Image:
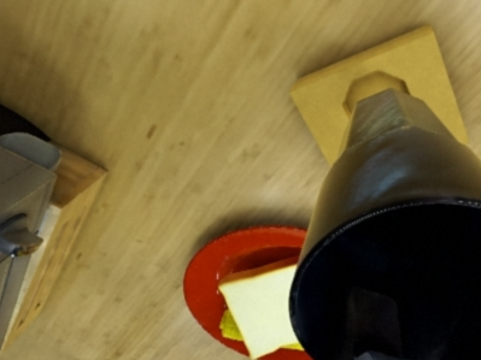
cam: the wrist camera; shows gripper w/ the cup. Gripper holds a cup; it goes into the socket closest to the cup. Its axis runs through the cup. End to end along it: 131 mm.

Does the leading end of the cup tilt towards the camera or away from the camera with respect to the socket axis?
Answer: Away

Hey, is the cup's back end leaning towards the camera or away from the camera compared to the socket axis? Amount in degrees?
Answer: Towards, 3°

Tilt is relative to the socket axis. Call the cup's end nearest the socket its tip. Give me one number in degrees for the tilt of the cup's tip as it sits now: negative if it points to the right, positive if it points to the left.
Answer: +3°

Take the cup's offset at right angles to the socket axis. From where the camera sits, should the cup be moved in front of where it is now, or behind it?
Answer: behind
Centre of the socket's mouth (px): (378, 105)
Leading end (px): (389, 131)
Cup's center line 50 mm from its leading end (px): (397, 171)

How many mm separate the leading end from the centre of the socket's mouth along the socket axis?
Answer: Hard to tell from this far: probably 59 to 90 mm. A closer look would help.
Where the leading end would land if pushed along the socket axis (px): (387, 85)
